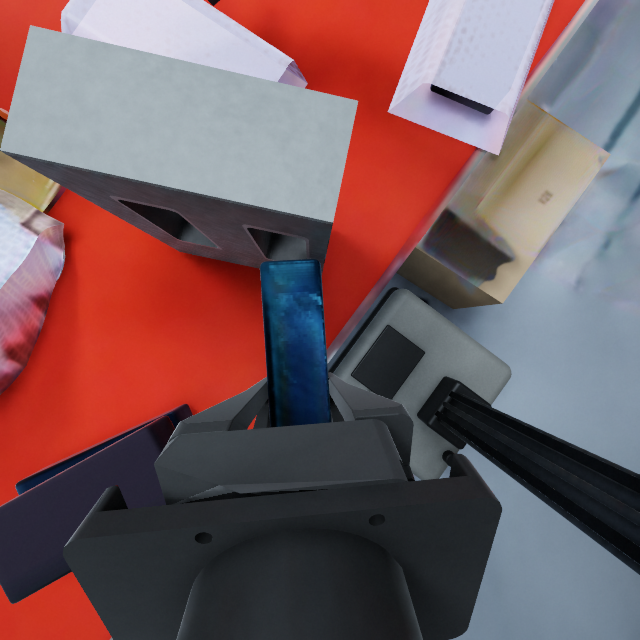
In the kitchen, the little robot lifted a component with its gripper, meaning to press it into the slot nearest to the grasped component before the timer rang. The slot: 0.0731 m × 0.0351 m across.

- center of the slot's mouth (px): (282, 250)
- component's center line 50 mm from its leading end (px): (297, 344)
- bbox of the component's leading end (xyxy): [260, 257, 319, 280]
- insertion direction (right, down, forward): [0.20, -0.98, 0.03]
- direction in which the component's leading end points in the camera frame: [-0.07, -1.00, 0.00]
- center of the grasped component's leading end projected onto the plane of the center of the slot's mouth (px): (297, 250)
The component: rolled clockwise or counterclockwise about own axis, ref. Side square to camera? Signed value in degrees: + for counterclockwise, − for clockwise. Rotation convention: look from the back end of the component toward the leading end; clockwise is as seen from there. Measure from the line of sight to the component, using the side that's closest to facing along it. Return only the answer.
2
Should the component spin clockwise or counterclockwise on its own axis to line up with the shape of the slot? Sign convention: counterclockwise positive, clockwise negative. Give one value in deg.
1
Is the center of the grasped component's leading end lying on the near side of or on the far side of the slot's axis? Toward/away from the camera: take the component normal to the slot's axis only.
near side
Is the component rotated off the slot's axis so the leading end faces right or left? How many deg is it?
left, 15°
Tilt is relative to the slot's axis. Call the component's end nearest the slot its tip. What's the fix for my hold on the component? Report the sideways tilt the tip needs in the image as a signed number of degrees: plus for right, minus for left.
15°
